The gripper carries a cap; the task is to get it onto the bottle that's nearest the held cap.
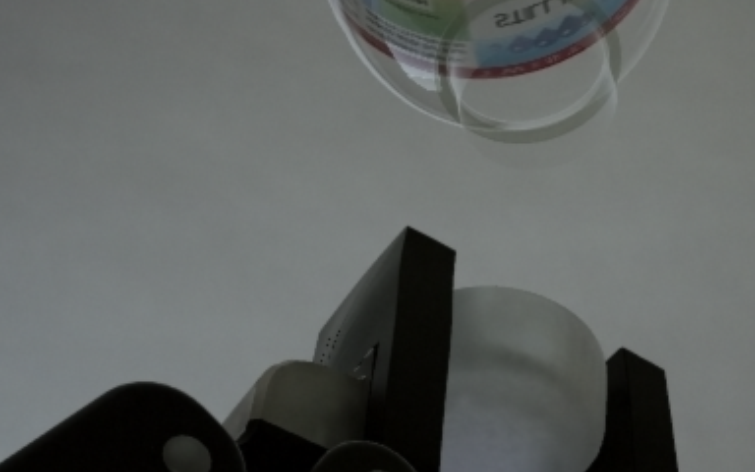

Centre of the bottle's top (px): (538, 106)
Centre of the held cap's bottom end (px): (492, 369)
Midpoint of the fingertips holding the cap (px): (494, 343)
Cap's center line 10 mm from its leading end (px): (487, 429)
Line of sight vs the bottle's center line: 36°
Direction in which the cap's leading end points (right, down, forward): [0.01, -0.57, 0.82]
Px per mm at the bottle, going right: 7.1
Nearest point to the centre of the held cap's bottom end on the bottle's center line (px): (581, 274)
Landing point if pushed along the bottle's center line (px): (464, 194)
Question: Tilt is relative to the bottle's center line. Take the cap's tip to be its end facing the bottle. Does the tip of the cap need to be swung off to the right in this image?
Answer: No.
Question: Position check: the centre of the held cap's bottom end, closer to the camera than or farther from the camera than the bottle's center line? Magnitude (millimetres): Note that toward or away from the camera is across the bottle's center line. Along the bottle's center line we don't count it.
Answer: Farther, 12.9 mm
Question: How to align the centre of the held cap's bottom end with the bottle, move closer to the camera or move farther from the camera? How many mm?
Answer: Closer, 12.9 mm
